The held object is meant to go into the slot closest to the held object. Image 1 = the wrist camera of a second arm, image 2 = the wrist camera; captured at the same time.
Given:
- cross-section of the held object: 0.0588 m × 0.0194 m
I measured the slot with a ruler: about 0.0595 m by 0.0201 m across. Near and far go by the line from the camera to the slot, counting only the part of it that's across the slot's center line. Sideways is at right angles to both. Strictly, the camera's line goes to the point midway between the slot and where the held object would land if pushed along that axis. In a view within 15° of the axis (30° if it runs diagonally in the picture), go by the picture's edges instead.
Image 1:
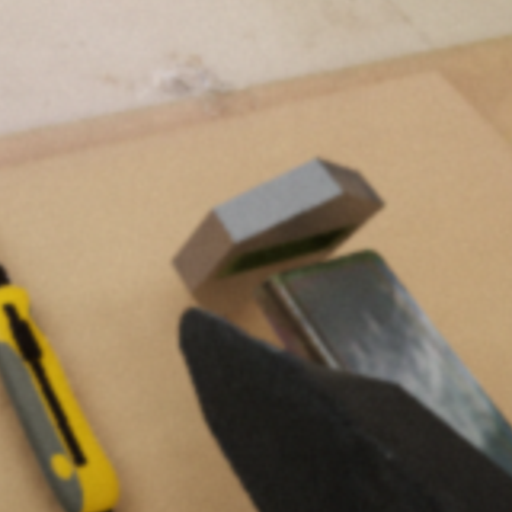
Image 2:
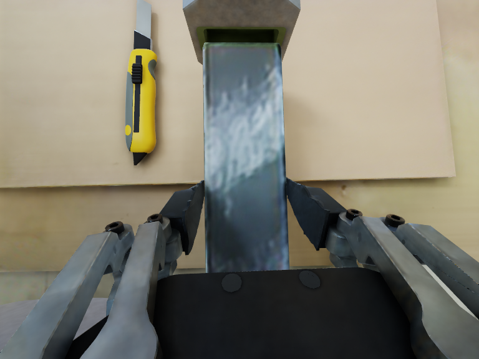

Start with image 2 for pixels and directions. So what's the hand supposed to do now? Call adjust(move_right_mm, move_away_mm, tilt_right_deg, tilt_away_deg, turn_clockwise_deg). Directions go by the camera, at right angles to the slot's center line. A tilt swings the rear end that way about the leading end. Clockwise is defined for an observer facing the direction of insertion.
adjust(-0.3, 6.7, 0, -1, -1)
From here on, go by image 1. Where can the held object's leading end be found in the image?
(311, 269)
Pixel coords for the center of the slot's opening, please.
(285, 251)
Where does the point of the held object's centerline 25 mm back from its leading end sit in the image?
(343, 315)
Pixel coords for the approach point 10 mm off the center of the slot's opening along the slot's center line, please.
(297, 268)
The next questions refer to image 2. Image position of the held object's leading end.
(241, 50)
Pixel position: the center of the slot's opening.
(241, 40)
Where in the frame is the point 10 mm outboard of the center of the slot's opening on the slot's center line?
(241, 51)
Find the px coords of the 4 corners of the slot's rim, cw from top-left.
(202, 28), (279, 29), (273, 50), (207, 50)
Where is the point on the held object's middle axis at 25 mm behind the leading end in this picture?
(242, 81)
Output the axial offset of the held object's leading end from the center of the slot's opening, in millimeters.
15
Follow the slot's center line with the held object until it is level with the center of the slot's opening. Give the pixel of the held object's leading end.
(241, 33)
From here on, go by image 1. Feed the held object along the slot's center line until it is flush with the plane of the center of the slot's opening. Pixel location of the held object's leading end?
(292, 244)
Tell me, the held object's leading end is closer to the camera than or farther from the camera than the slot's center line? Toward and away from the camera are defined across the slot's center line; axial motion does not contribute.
closer
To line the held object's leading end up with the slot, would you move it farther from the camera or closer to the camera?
farther
